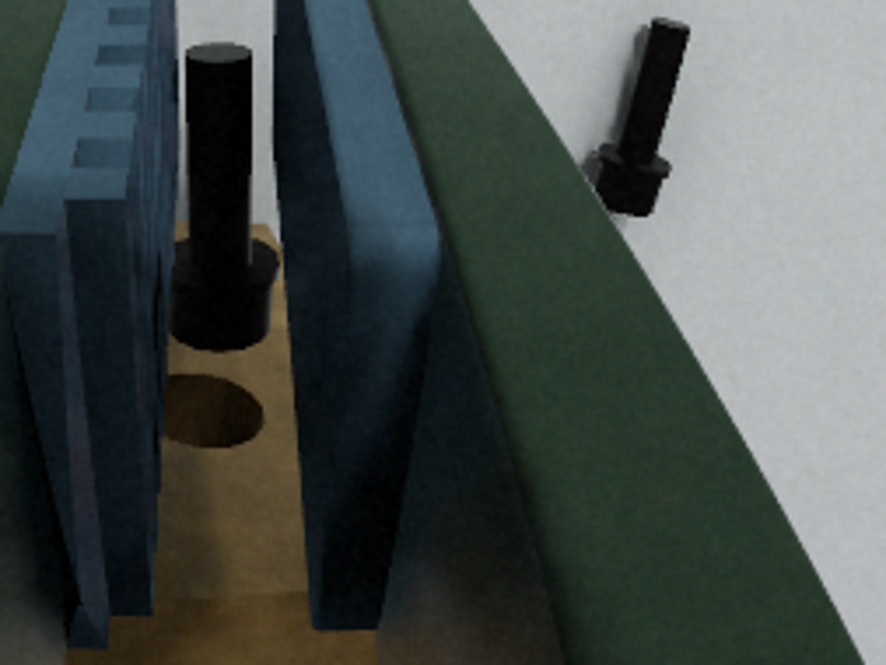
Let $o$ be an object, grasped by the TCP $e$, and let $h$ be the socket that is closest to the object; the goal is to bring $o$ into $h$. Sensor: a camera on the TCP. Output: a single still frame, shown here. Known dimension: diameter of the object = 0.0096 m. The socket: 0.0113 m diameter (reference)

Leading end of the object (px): (219, 324)
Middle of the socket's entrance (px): (201, 409)
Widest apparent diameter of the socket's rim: 126 px
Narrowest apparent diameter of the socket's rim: 73 px
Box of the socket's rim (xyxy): [138, 373, 264, 448]
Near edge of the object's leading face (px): (214, 352)
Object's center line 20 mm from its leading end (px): (218, 91)
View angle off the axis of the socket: 54°
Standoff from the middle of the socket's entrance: 10.4 mm
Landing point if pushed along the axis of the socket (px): (200, 426)
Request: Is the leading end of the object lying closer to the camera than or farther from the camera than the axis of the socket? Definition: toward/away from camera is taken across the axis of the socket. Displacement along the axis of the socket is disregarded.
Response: Closer
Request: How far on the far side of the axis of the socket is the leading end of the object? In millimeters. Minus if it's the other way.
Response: -2.6
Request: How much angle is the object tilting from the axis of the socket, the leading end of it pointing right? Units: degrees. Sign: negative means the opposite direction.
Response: 9
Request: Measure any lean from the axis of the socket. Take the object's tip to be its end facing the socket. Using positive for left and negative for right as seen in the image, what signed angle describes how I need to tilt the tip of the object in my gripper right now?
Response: 9°
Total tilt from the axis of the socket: 9°
